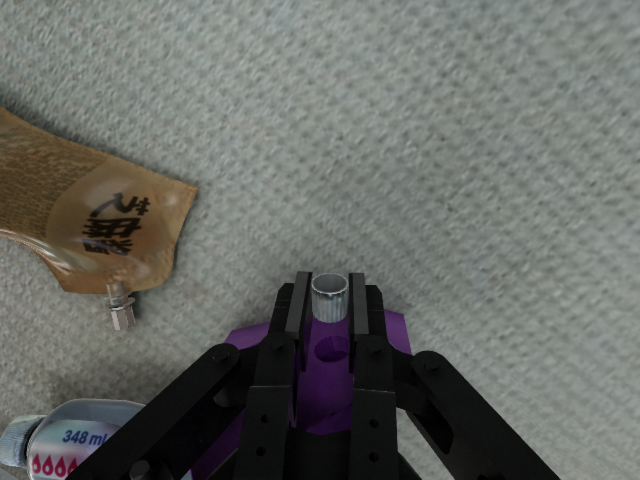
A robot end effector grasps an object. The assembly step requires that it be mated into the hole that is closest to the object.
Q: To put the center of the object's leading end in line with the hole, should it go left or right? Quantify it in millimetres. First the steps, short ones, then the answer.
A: Leading end at (329, 312), hole at (332, 348)
Gap along the axis ≈ 16.1 mm
Pushed straight in, it lands at (336, 340)
Its miss has a component of 5.1 px right
Scale that way ≈ 2.22 px/mm
Offset = 5.1 / 2.22 = 2.3 mm
Final answer: Left, 2.3 mm
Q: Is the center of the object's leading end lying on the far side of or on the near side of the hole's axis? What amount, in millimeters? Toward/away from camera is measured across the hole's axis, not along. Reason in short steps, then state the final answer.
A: Leading end at (329, 312), hole at (332, 348)
Gap along the axis ≈ 16.1 mm
Pushed straight in, it lands at (336, 340)
Its miss has a component of 6.6 px to the far side
Scale that way ≈ 1.52 px/mm
Offset = 6.6 / 1.52 = 4.3 mm
Final answer: Far side, 4.3 mm
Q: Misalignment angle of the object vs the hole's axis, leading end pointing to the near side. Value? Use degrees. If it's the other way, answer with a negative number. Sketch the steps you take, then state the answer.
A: If it were straight, the object would be seen about 53° from end-on
It's seen about 52° from end-on
Its rear end leans 53 - 52 = 1° to the near side, so its leading end points to the far side
Final answer: -1
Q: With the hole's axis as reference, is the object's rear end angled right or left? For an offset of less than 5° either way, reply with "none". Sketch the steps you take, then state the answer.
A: Leading end at (329, 312)
10 mm back along its center line: (329, 294)
If it were straight, that would be at (325, 294)
The difference has a component of 3.9 px right
At about 2.35 px/mm, that's 3.9 / 2.35 = 1.7 mm
Its rear end leans asin(1.7 / 10) = 10° that way, so its leading end points left
Final answer: Right
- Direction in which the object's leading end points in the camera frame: [0.02, 0.88, 0.47]
